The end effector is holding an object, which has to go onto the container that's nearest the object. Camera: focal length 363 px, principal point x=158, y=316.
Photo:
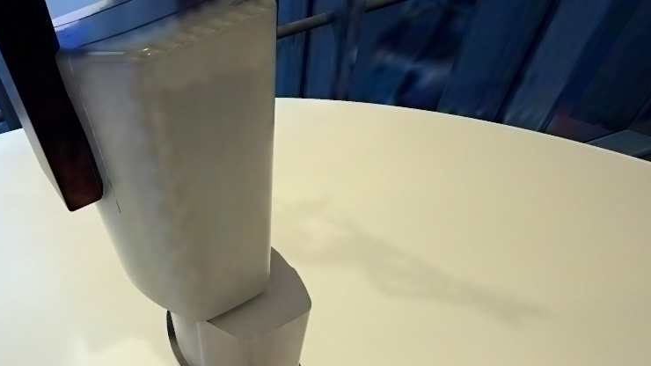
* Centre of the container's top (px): x=224, y=268
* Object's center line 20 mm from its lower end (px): x=165, y=168
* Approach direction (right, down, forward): [0.17, 0.67, 0.72]
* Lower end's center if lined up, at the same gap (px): x=224, y=262
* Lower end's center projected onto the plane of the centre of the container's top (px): x=183, y=255
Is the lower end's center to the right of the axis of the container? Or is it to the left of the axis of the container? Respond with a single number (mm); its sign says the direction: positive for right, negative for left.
-9
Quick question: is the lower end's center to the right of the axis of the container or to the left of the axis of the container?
Left
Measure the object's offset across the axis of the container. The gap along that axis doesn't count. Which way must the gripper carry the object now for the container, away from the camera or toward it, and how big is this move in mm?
Toward the camera, 7 mm.
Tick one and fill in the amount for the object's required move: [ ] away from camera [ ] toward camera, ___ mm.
Toward camera, 7 mm
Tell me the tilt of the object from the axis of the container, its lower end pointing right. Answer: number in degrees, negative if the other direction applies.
3
